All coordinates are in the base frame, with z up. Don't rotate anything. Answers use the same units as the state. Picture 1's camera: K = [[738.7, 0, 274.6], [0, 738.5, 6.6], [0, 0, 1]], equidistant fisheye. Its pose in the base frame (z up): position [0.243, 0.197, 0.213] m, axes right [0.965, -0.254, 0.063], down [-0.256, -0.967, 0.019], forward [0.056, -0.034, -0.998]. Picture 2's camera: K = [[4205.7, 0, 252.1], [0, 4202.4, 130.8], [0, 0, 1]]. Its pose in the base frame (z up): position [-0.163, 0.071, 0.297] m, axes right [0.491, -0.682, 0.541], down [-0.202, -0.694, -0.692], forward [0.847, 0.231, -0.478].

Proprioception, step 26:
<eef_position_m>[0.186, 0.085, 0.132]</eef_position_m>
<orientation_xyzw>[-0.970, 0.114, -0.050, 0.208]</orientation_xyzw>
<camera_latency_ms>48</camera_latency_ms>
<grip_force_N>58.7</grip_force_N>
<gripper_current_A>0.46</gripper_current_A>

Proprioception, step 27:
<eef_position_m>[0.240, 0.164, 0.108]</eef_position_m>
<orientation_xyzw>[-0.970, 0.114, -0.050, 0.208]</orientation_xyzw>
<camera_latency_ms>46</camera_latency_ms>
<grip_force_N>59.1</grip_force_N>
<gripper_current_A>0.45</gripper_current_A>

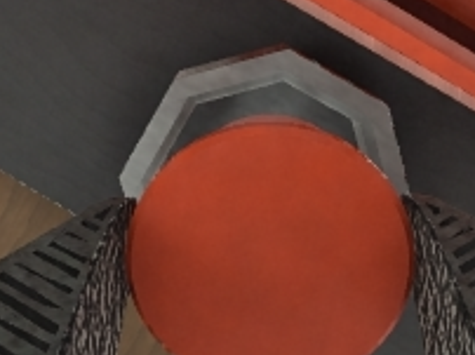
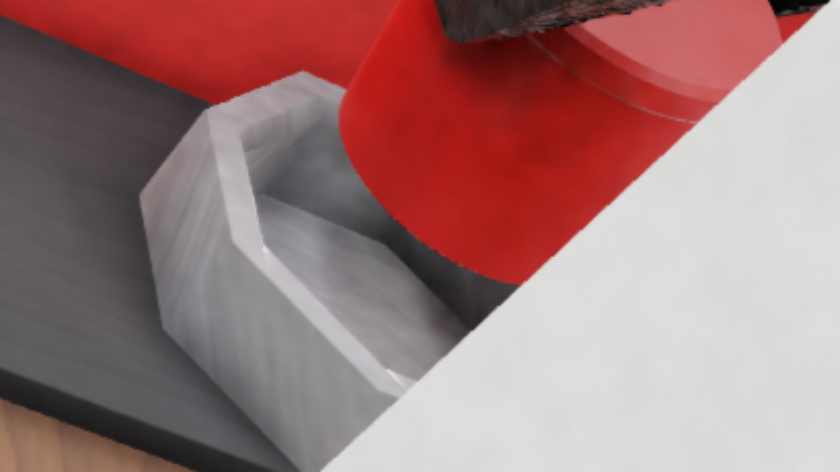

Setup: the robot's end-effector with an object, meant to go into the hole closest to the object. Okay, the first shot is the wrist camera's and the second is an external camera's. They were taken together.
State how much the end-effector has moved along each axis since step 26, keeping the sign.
[0.054, 0.079, -0.024]
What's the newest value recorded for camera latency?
46 ms
